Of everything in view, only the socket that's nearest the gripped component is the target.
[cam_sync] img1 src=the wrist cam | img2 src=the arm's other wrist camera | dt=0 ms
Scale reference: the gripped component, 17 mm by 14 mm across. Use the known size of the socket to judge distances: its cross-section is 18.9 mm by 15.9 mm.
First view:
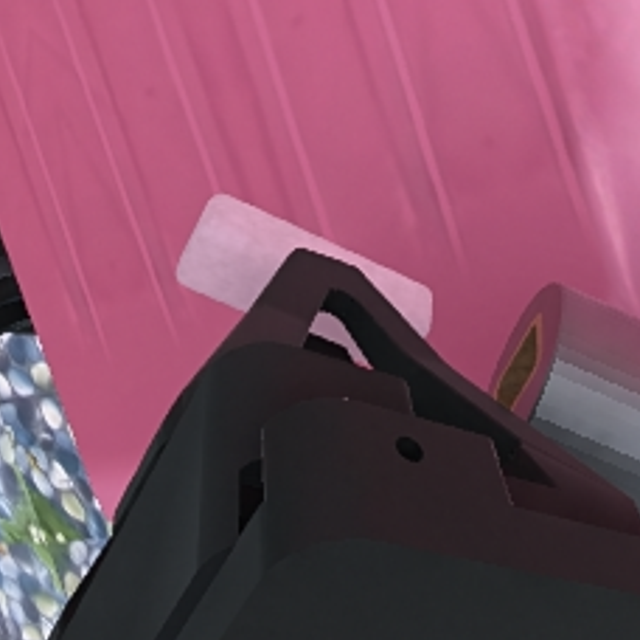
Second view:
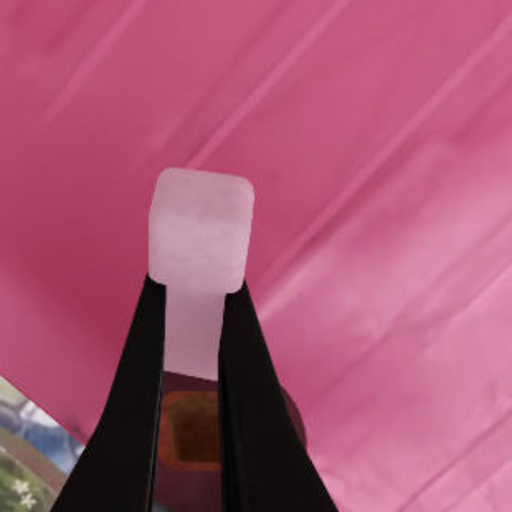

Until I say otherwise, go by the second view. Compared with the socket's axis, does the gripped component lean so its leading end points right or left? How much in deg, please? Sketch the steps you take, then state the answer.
Leading end at [190, 350]
50 mm back along its center line: [202, 193]
If it were straight, that would be at [172, 165]
The difference has a component of 27.0 px right
At about 5.82 px/mm, that's 27.0 / 5.82 = 4.6 mm
Its tail end leans asin(4.6 / 50) = 5° that way, so its leading end points left
Final answer: Left, 5°
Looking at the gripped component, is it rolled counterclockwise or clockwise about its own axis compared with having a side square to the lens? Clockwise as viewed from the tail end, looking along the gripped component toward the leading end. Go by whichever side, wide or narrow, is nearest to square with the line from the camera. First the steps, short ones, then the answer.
Across its leading end, its midline runs from [153, 343] to [228, 358]
Square to the camera, that would run from [153, 345] to [228, 355]
So it's rolled about 4° clockwise
Final answer: Clockwise
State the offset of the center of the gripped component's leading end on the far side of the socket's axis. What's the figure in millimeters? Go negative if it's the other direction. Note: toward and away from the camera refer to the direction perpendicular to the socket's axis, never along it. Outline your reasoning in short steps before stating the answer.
The second view: leading end at [190, 350], socket at [211, 429]
The first view: leading end at [416, 333], socket at [516, 375]
Let g be the gap along the axis, d the offset away from the second view's camera, and s the offset to the right in the second view
s ≈ -2.9 mm
In the second view it looks 15.6 mm out along the axis: 0.55 g + 0.84 d + 0.01 s = 15.6
In the first view it looks 22.1 mm out along the axis: 0.97 g + 0.21 d - 0.12 s = 22.1
Solving: g = 21.4 mm, d = 4.6 mm
Final answer: 4.6
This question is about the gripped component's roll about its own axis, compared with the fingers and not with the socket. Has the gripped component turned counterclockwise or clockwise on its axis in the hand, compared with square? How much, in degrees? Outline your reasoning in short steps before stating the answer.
Across its leading end, its midline runs from [153, 343] to [228, 358]
Square in the fingers, that would run from [153, 347] to [228, 353]
So it's rolled about 7° clockwise
Final answer: Clockwise, 7°
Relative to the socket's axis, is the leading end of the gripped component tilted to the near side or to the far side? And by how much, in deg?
Far side, 9°
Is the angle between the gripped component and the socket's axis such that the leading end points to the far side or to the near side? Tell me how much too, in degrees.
Far side, 9°
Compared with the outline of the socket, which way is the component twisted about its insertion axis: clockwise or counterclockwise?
It's twisted clockwise.
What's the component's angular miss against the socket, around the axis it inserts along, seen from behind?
7 degrees clockwise
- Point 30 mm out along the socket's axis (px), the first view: [381, 316]
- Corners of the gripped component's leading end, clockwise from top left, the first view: [436, 288], [434, 330], [396, 380], [400, 336]
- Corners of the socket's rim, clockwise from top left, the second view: [170, 397], [252, 400], [256, 465], [167, 460]
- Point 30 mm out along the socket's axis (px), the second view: [203, 341]
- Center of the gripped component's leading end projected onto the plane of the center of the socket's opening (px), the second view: [196, 411]
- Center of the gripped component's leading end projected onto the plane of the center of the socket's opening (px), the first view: [509, 374]
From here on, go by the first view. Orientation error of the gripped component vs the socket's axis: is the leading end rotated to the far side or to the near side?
Far side
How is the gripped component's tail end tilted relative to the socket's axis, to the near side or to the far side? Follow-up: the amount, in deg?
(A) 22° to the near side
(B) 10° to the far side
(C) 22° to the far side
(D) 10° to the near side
D
